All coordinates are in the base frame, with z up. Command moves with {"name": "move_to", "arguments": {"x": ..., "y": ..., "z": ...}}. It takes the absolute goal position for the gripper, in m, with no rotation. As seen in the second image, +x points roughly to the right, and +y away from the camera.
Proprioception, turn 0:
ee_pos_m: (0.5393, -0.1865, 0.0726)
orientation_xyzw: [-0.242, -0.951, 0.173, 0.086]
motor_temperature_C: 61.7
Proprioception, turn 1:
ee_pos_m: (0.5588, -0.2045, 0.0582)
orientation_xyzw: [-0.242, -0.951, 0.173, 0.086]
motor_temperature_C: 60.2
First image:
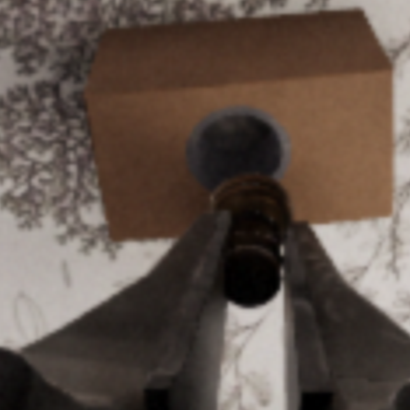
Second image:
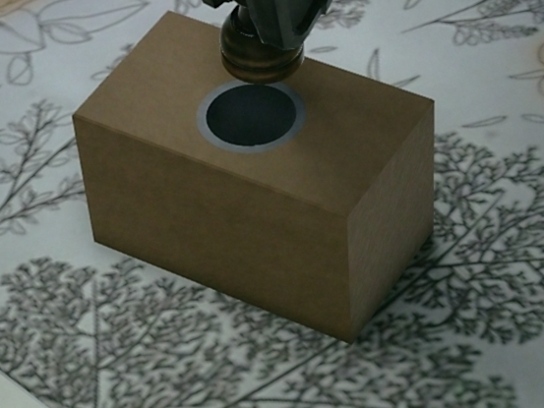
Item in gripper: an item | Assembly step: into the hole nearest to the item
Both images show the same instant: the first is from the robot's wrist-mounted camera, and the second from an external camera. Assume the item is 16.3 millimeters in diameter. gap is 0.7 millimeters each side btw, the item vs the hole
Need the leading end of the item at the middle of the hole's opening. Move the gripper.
{"name": "move_to", "arguments": {"x": 0.5569, "y": -0.2123, "z": 0.0496}}

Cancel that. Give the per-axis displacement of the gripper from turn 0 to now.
(0.0195, -0.0180, -0.0144)

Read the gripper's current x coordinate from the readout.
0.5588
